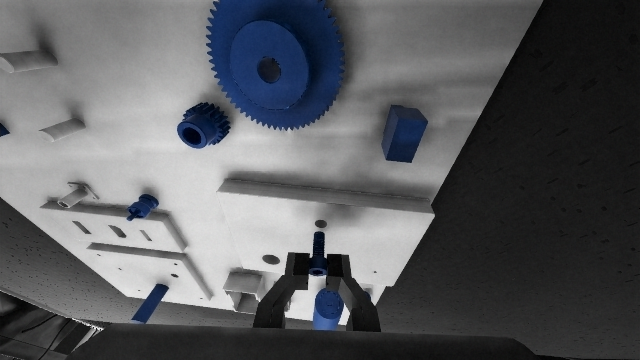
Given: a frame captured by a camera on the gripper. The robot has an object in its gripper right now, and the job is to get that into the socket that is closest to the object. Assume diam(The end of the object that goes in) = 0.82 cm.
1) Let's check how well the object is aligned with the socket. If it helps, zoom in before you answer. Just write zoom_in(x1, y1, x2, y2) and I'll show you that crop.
zoom_in(280, 190, 380, 290)
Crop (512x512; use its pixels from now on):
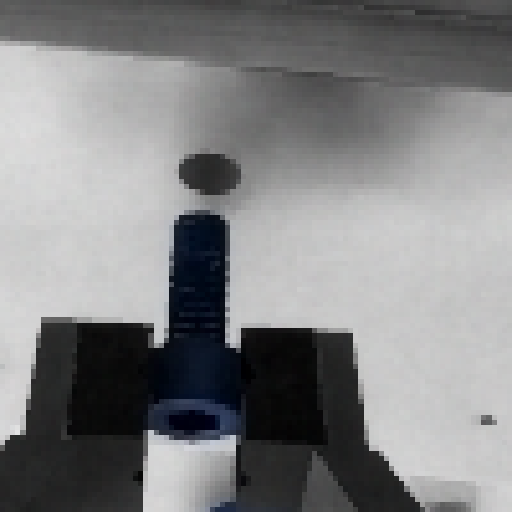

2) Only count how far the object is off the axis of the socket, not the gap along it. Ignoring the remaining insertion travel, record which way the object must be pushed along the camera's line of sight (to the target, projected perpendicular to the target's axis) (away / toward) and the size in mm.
Toward, 6.7 mm

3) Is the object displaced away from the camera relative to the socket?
Yes

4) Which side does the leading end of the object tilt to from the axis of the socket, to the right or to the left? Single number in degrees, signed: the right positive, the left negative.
-4.0

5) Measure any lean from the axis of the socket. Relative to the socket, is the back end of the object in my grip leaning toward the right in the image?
Yes
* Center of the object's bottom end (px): [201, 225]
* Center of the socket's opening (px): [209, 174]
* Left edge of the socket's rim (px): [178, 170]
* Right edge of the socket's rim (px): [240, 178]
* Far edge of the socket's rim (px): [207, 194]
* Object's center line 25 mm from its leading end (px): [194, 395]
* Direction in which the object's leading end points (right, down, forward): [0.03, -0.68, 0.74]
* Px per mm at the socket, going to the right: 6.9
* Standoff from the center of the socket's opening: 3.9 mm
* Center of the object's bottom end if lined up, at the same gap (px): [207, 196]
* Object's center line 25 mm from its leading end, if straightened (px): [181, 387]
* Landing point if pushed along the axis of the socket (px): [203, 203]
